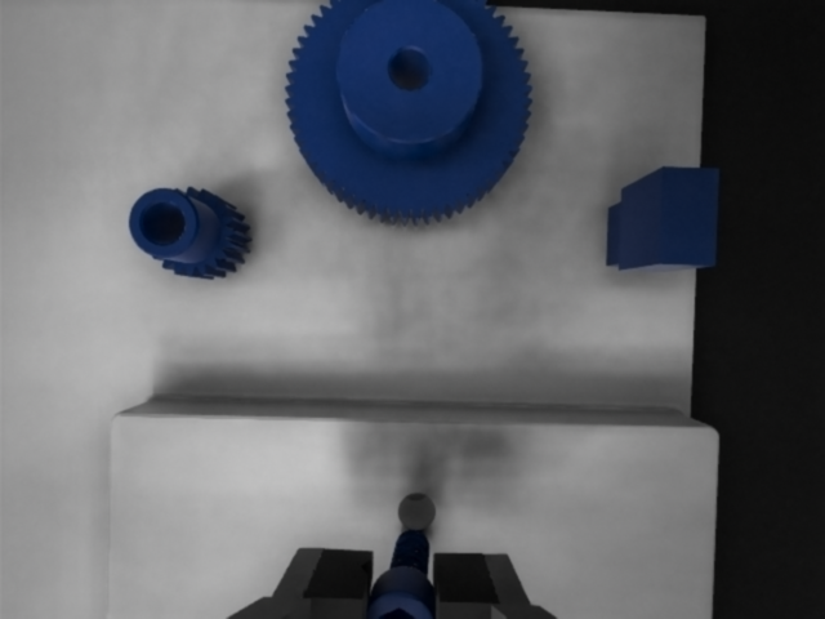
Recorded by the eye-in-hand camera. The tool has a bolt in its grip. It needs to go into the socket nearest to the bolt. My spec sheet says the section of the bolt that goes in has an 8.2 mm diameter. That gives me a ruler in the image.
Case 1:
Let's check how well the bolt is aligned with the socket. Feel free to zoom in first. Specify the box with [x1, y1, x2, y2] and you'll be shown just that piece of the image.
[300, 389, 530, 619]
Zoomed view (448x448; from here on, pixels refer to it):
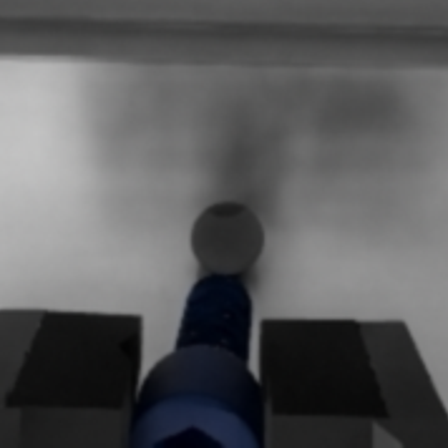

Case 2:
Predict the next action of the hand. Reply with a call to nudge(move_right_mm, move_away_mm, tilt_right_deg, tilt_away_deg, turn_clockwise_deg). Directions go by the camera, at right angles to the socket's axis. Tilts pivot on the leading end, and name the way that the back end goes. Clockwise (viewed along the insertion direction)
nudge(1.4, -7.6, 6, 6, 0)

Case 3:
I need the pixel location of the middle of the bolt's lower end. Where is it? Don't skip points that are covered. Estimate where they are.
(219, 306)

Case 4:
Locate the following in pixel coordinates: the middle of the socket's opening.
(227, 238)

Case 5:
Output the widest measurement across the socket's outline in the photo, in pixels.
72 px

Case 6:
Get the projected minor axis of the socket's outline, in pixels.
70 px

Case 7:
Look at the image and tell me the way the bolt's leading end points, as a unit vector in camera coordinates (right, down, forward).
[0.08, 0.09, 0.99]

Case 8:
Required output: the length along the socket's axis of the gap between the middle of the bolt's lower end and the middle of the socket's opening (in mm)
1.4 mm

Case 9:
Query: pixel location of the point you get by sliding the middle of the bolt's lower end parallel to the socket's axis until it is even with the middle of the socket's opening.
(219, 299)
